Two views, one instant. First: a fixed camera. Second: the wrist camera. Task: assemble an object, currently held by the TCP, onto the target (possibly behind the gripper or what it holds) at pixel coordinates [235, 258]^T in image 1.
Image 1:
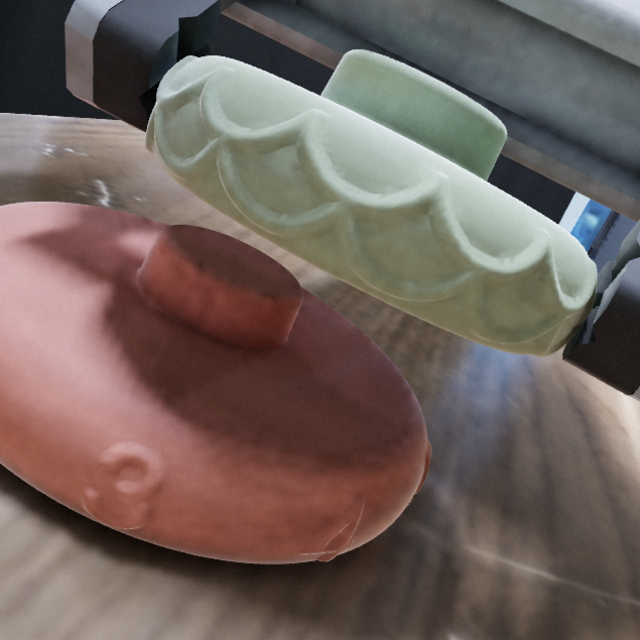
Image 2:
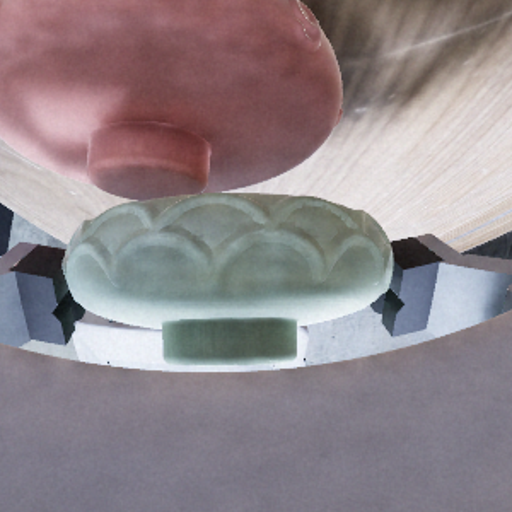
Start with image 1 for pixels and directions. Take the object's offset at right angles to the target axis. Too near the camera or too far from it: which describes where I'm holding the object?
Too near the camera.
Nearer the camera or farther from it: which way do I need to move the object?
Farther from it.
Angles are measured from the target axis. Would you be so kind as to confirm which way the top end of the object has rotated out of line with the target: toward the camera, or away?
Away
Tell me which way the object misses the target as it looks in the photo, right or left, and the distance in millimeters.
Right, 14.4 millimeters
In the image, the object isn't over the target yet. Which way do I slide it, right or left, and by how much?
Left, 14.4 mm
